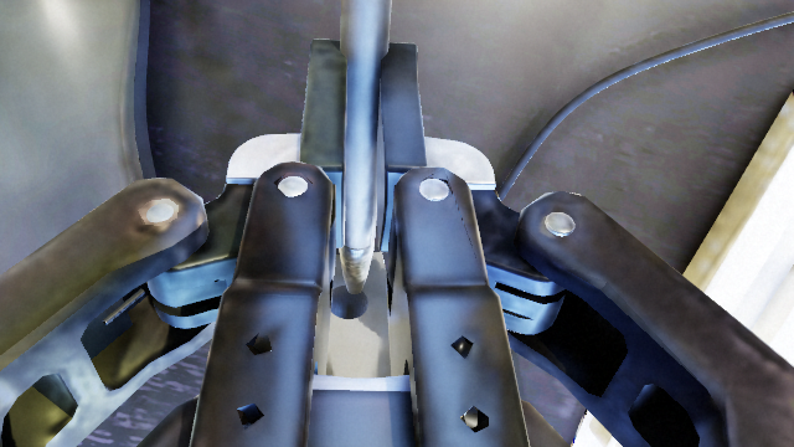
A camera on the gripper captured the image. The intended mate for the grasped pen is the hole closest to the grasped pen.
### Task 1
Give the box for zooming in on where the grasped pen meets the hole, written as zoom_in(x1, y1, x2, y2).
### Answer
zoom_in(290, 190, 450, 350)
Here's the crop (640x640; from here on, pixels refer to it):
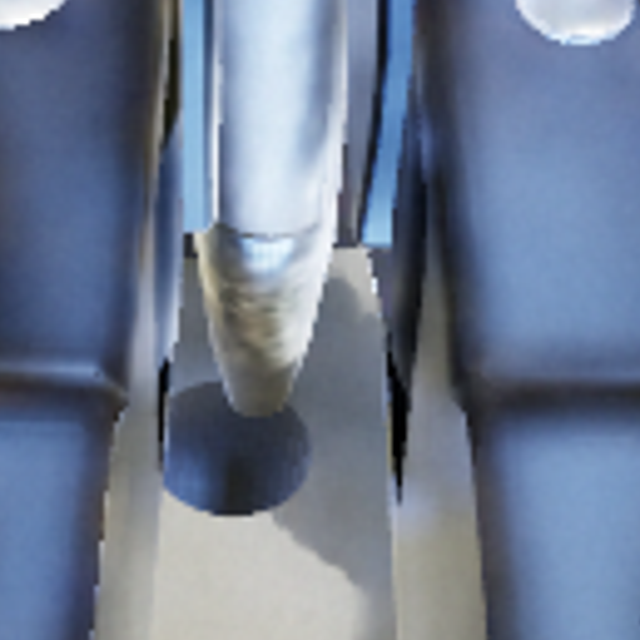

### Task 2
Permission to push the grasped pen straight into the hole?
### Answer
No. Swing the grasped pen's rear end 4 deg right, pivoting on its leading end. Shift the grasped pen 0.0013 m left and 0.0043 m toward the camera. Then push it straight in.

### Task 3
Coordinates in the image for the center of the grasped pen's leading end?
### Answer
(257, 394)

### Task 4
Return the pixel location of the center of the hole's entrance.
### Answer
(229, 447)

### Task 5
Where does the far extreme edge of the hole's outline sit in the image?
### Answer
(240, 382)

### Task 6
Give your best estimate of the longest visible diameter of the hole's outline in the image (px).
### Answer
167 px

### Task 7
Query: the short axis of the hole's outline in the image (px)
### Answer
134 px

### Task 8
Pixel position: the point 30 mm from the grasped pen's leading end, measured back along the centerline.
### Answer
(269, 89)

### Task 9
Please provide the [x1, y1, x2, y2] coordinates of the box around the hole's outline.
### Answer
[145, 381, 312, 516]

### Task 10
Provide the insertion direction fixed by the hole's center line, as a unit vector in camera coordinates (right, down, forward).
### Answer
[-0.15, 0.68, 0.72]

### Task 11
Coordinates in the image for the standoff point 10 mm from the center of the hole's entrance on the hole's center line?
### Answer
(244, 355)

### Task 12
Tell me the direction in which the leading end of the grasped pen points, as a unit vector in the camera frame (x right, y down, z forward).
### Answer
[-0.07, 0.68, 0.73]

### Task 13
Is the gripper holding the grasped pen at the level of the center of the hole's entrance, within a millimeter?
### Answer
Yes

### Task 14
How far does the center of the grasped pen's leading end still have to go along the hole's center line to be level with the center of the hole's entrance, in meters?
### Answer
0.0005 m

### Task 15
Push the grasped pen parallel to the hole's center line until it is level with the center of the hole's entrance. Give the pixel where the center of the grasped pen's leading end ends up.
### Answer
(256, 399)

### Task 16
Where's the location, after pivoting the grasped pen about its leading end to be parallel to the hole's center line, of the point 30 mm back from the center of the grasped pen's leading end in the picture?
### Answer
(309, 90)
